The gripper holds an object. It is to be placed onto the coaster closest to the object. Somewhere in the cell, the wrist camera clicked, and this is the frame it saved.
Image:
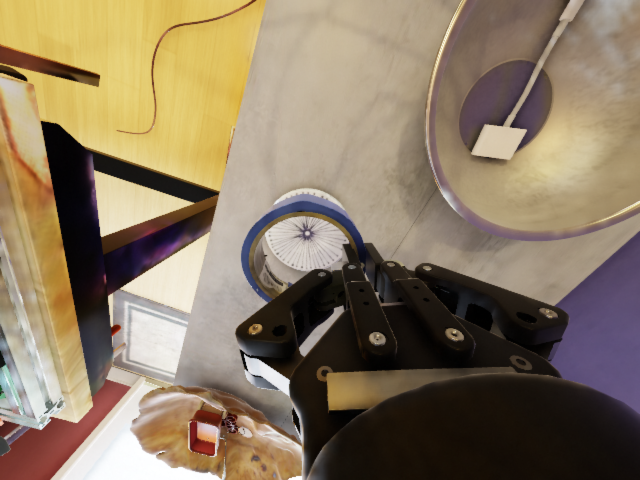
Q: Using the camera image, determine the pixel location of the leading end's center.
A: (306, 249)
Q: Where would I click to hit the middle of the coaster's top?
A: (307, 233)
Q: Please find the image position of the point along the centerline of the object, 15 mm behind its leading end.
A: (305, 257)
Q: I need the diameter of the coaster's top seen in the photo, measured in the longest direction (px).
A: 87
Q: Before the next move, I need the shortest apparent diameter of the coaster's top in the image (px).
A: 81
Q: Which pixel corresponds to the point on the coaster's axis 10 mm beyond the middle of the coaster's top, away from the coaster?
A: (306, 236)
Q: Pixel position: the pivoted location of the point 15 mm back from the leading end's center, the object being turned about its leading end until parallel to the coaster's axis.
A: (303, 257)
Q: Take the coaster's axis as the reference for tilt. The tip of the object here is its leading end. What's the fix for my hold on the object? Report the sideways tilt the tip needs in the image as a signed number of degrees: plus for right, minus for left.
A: 6°
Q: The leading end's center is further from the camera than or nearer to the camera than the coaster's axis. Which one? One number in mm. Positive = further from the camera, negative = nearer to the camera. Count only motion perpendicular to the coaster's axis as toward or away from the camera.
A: -13.5
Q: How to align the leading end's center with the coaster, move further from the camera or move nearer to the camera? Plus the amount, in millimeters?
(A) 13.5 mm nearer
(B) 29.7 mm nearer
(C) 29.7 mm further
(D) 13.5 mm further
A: D
